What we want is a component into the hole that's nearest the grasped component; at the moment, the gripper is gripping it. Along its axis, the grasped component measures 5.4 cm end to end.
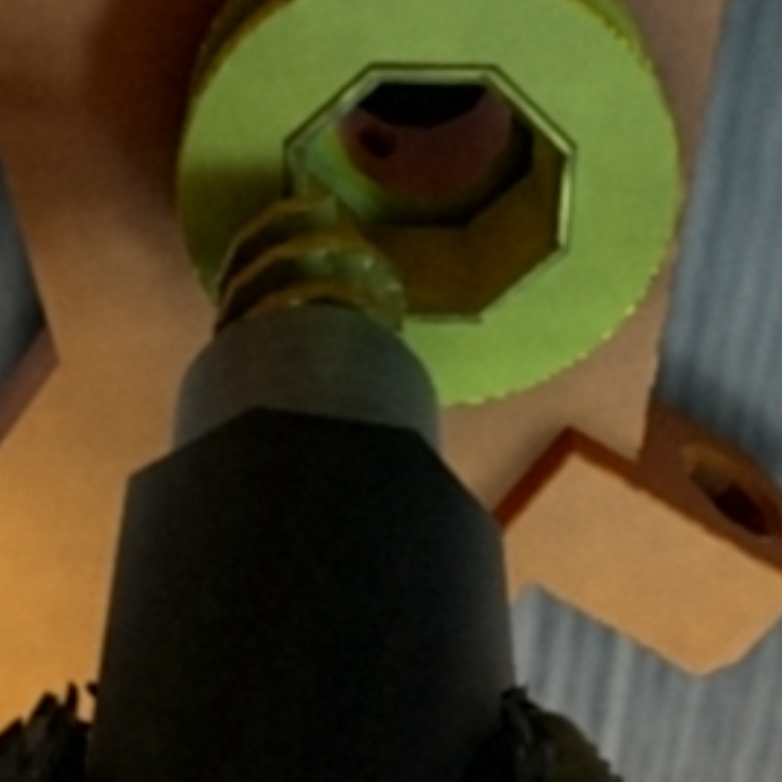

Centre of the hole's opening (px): (427, 199)
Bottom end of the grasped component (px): (311, 261)
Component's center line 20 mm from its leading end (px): (306, 461)
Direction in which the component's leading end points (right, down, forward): [0.01, -0.54, 0.84]
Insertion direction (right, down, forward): [0.00, -0.44, 0.90]
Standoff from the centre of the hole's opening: 2 mm
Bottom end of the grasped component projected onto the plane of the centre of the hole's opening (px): (312, 246)
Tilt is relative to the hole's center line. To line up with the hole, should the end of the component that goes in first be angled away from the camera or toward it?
away
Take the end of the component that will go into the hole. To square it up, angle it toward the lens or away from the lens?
Away from the lens
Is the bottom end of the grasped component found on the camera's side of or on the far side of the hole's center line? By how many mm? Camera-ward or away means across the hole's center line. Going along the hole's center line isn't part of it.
3 mm to the far side
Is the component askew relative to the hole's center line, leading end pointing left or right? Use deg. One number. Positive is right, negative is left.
1
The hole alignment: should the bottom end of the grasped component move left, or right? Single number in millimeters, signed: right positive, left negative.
8
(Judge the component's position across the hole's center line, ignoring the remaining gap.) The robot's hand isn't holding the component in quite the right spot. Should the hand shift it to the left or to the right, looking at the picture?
It should shift it to the right.
